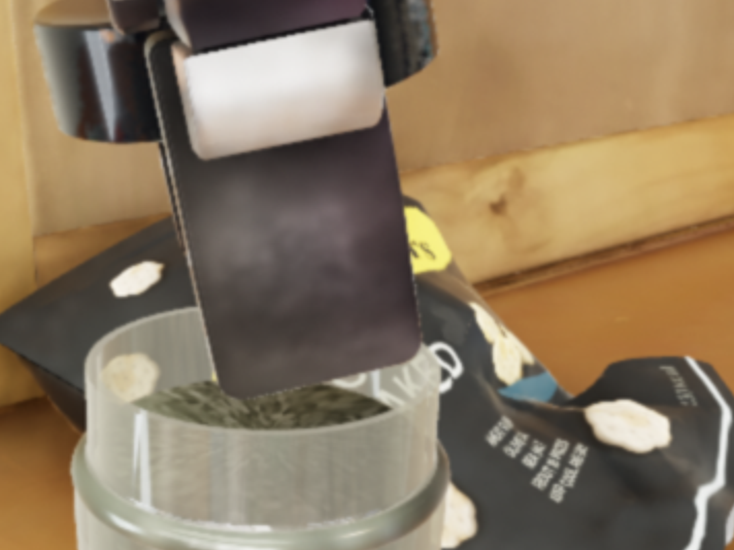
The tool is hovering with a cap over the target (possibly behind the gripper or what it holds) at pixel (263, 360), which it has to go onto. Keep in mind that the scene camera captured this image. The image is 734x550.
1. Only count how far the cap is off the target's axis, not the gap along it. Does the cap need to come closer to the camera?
Yes.
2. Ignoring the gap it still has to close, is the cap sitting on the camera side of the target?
No
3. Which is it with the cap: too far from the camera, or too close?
Too far from the camera, 14.1 mm.
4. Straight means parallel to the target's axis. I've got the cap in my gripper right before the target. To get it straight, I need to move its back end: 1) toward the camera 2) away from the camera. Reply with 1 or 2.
2
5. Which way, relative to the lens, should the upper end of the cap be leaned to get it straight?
Away from the lens
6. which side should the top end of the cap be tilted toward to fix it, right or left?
right
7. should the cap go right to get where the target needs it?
yes
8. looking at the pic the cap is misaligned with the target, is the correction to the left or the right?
to the right
